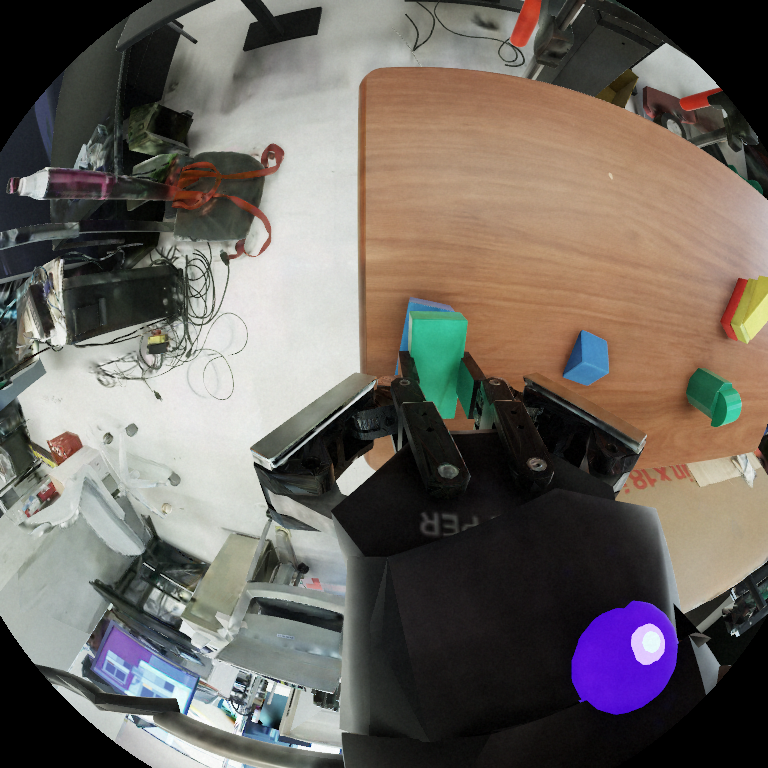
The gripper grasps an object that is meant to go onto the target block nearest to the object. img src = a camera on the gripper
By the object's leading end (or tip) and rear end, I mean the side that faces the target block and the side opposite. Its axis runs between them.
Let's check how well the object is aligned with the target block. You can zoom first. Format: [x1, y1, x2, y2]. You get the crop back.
[330, 280, 510, 460]
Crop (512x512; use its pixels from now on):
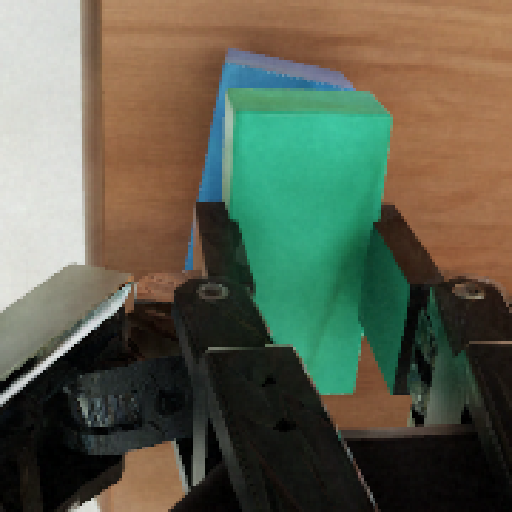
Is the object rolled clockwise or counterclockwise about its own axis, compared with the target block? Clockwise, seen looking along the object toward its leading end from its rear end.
counterclockwise
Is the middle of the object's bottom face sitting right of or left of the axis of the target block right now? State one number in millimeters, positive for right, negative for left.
4.9
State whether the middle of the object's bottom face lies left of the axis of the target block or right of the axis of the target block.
right
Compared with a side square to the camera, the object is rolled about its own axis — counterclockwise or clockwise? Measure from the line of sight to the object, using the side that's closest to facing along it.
clockwise
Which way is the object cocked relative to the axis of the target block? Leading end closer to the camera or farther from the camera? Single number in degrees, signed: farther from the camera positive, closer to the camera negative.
-9
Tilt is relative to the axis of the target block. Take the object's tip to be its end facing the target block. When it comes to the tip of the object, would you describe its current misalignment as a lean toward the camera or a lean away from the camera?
Toward
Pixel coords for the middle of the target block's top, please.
(262, 205)
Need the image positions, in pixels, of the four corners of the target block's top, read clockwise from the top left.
(223, 60), (358, 89), (296, 338), (173, 313)
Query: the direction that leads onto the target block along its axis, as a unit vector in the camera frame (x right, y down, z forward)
[0.11, -0.37, 0.92]
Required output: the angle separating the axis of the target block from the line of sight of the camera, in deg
16°
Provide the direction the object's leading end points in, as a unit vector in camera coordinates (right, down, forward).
[-0.03, -0.51, 0.86]
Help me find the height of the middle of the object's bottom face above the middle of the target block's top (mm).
18.9 mm
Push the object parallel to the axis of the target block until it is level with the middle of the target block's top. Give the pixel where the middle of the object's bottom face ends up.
(285, 206)
